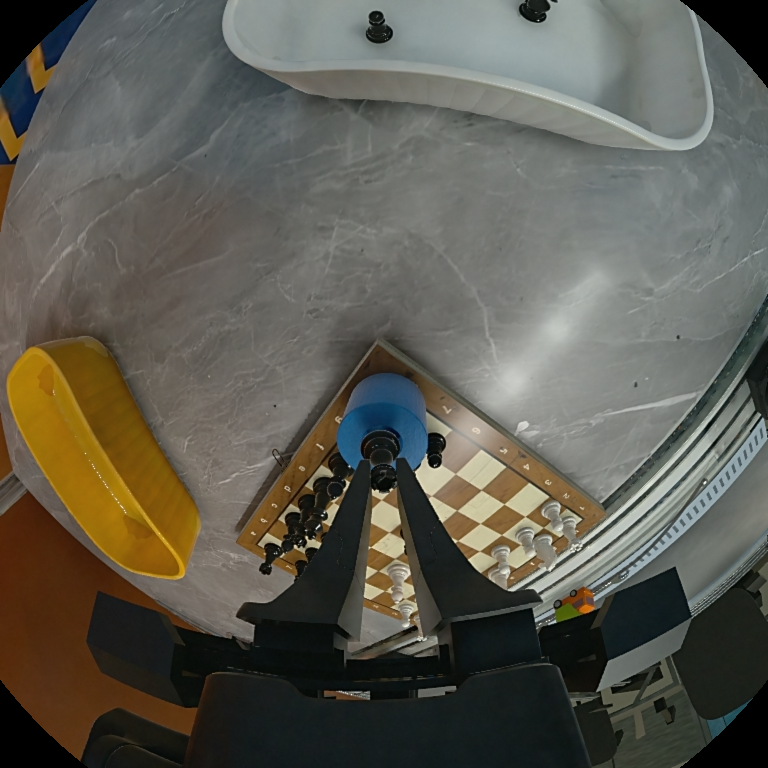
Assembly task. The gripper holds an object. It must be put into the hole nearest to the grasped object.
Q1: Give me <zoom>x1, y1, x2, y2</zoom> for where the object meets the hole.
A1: <zoom>280, 360, 440, 520</zoom>
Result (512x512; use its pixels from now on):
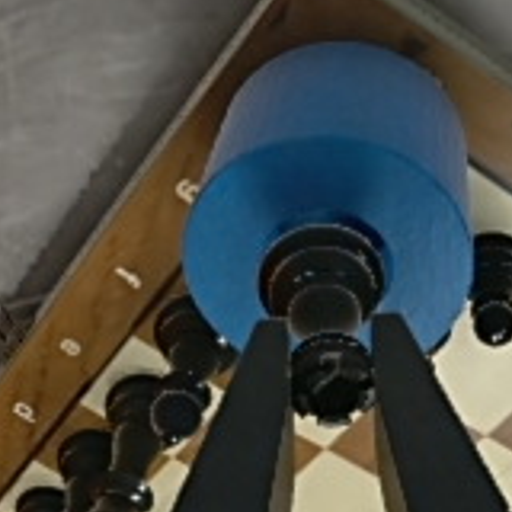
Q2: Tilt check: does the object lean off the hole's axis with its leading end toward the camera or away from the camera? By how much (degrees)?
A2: away, 4 degrees
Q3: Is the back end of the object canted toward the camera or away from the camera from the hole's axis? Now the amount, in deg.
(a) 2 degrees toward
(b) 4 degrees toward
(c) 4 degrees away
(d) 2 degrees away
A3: b
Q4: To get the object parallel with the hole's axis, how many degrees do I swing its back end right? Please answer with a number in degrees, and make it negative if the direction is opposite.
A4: -8
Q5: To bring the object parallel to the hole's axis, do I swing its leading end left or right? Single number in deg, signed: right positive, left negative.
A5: +8
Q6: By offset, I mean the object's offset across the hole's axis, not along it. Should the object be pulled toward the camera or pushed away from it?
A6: pushed
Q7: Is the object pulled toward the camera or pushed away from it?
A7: pulled
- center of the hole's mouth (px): [325, 267]
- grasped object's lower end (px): [320, 276]
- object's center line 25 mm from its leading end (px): [331, 379]
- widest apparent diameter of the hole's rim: 136 px
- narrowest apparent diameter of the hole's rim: 111 px
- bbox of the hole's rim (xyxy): [258, 209, 393, 322]
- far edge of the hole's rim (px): [317, 321]
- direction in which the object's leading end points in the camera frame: [-0.06, -0.35, 0.93]
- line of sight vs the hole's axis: 34 degrees
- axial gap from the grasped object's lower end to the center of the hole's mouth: 12 mm
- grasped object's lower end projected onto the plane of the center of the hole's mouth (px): [327, 232]
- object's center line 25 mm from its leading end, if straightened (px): [302, 386]
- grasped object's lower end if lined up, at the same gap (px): [318, 312]
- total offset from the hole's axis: 7 mm
